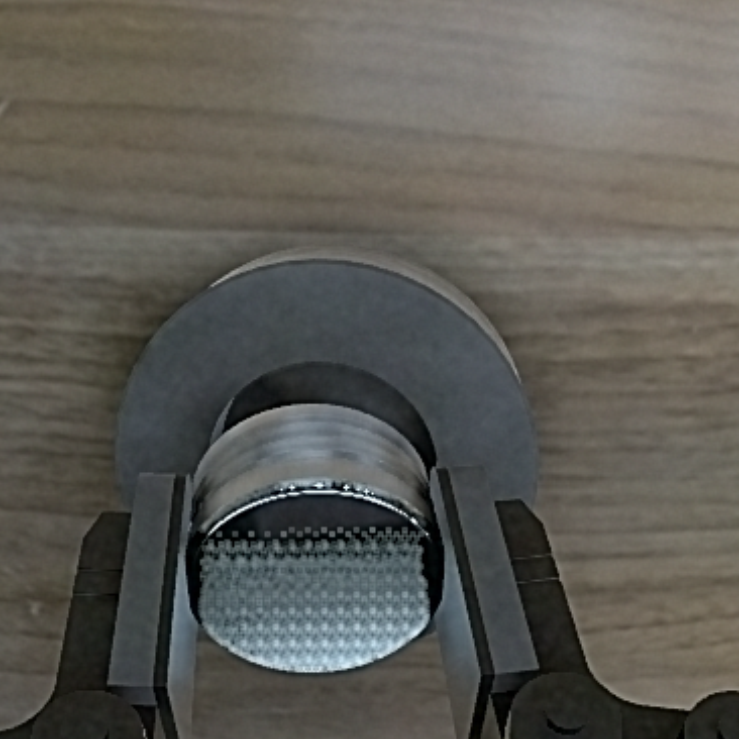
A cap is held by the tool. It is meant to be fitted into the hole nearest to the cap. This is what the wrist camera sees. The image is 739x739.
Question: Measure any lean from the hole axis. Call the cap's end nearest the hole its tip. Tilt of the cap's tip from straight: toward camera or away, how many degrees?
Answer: Toward, 13°

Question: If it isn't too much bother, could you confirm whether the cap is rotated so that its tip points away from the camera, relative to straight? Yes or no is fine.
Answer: No

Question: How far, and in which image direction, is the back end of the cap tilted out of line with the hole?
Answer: 13° to the right
